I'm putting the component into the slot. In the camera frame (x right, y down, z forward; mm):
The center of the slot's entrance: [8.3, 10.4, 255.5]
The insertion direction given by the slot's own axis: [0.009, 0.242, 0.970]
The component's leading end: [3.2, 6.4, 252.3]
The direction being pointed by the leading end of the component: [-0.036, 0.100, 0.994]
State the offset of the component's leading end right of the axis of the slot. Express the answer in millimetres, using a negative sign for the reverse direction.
-5.0

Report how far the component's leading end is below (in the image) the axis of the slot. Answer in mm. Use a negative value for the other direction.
-3.1

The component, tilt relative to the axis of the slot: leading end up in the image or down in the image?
up

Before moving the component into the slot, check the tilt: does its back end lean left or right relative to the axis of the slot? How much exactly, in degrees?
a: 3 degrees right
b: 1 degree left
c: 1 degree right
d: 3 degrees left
a
